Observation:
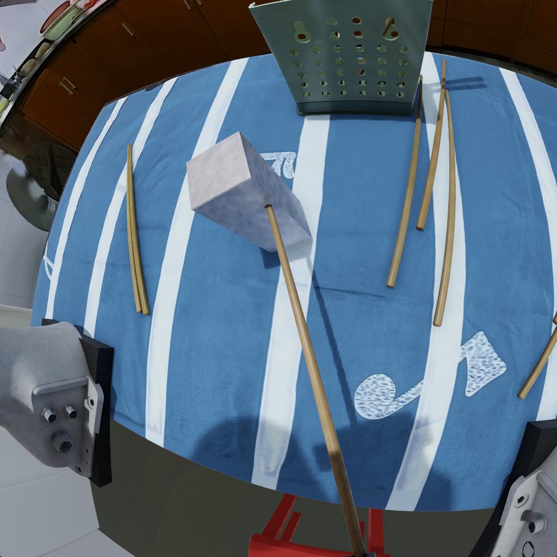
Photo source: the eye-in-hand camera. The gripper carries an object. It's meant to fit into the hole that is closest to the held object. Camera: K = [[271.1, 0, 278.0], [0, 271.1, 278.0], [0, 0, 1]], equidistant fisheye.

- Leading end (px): [268, 205]
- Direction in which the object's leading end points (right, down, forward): [-0.24, -0.93, 0.27]
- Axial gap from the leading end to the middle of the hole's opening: 1.8 mm
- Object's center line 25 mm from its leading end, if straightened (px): [278, 242]
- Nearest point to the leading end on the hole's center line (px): [268, 208]
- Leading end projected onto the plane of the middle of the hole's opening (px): [268, 203]
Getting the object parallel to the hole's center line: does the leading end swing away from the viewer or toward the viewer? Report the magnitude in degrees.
1° toward
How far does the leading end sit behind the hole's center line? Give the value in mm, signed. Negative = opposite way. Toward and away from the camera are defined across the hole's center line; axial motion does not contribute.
-3.3
